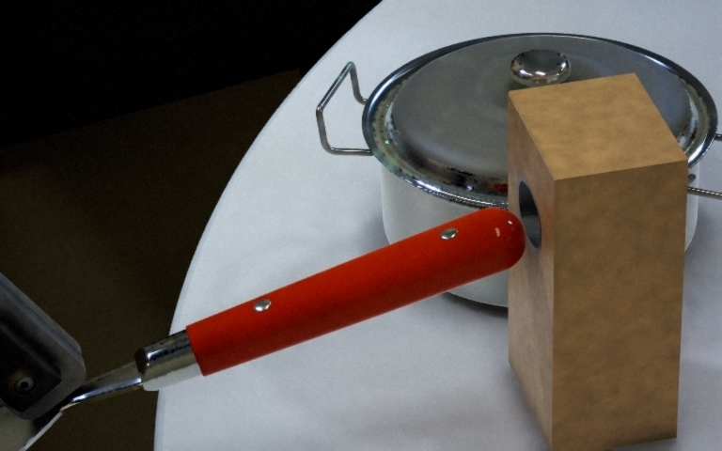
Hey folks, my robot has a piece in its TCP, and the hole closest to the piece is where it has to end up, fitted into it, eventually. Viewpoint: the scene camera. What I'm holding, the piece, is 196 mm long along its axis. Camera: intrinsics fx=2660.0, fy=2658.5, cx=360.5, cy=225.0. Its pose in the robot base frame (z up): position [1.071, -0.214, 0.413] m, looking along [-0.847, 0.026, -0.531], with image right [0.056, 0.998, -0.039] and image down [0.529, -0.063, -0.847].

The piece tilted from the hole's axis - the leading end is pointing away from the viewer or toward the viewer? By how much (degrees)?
toward, 8°

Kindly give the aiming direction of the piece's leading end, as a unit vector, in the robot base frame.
[-0.16, 0.96, 0.25]

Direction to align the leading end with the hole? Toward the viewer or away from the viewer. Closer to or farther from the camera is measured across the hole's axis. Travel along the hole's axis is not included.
toward

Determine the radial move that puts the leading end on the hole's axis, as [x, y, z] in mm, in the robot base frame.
[0.0, 0.0, 3.7]

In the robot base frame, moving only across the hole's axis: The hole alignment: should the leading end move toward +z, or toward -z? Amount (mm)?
+z, 3.7 mm

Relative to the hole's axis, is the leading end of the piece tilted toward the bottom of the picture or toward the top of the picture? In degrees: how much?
up, 12°

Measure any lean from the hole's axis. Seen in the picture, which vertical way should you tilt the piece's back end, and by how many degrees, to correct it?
Up, 12°

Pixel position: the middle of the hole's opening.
[529, 214]

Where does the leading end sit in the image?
[524, 227]

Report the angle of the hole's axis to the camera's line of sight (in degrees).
77°

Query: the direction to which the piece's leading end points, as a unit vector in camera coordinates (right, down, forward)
[0.93, -0.35, 0.03]

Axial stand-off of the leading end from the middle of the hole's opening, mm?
1.4 mm

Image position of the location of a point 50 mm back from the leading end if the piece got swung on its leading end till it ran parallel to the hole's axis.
[328, 258]

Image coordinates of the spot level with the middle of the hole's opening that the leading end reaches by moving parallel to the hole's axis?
[529, 227]
